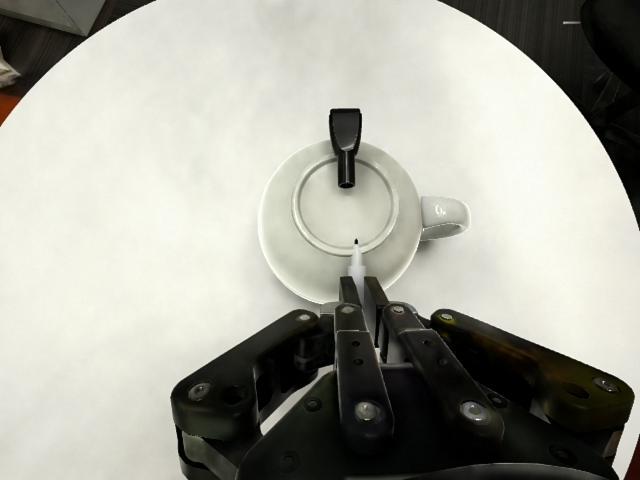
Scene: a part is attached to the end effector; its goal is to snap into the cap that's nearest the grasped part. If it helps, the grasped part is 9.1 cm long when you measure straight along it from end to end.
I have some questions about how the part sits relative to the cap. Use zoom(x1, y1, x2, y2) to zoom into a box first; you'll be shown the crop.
zoom(290, 160, 430, 300)
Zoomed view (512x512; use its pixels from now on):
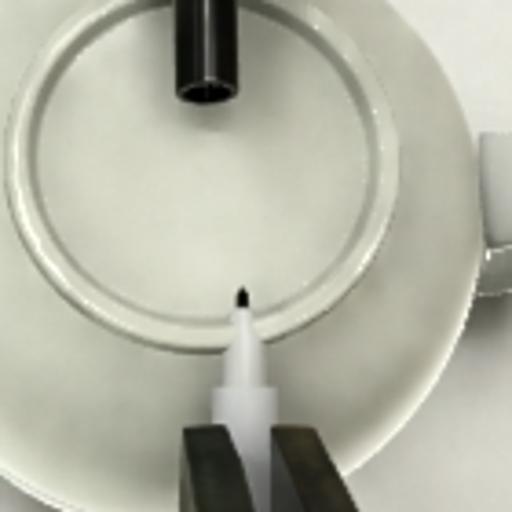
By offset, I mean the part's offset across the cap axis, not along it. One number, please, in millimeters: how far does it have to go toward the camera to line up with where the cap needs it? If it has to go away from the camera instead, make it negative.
+7.4 mm
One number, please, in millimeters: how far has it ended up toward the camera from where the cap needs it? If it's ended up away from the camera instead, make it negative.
-7.4 mm
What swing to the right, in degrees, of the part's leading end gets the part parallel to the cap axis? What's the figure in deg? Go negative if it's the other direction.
-0.7
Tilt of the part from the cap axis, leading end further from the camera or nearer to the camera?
nearer
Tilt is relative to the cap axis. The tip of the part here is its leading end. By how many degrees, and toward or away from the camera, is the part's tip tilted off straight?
5.8 degrees, toward the camera.
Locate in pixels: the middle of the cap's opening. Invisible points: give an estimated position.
(207, 93)
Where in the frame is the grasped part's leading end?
(242, 284)
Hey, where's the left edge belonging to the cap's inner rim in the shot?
(183, 94)
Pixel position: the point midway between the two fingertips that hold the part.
(243, 484)
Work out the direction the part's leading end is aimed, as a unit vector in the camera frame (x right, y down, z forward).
[0.00, -1.00, 0.10]
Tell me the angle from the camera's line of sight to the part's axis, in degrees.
84.2°
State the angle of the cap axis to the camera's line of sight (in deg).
68.6°
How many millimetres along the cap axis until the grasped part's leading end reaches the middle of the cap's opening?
28.9 mm
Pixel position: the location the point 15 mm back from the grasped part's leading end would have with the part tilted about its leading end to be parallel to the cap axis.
(245, 379)
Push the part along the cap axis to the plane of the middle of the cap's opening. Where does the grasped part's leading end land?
(236, 109)
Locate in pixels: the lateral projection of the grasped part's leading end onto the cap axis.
(211, 275)
